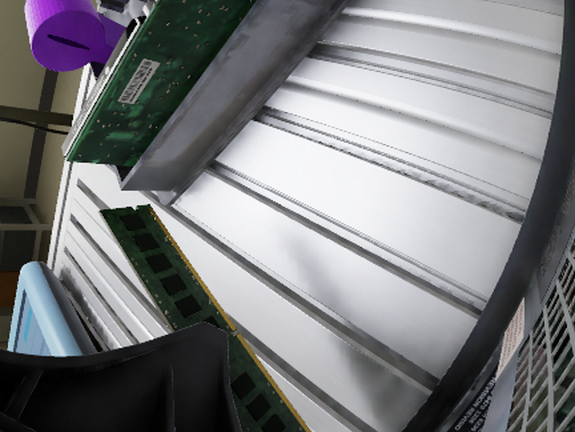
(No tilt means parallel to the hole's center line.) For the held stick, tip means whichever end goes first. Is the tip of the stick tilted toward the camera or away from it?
toward
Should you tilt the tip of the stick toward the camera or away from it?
away
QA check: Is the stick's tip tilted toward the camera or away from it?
The tip is tilted 2° toward the camera.
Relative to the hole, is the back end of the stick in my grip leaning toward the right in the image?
Yes
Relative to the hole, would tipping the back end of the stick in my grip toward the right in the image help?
No
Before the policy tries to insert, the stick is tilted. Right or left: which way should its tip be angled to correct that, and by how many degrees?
Right, 12 degrees
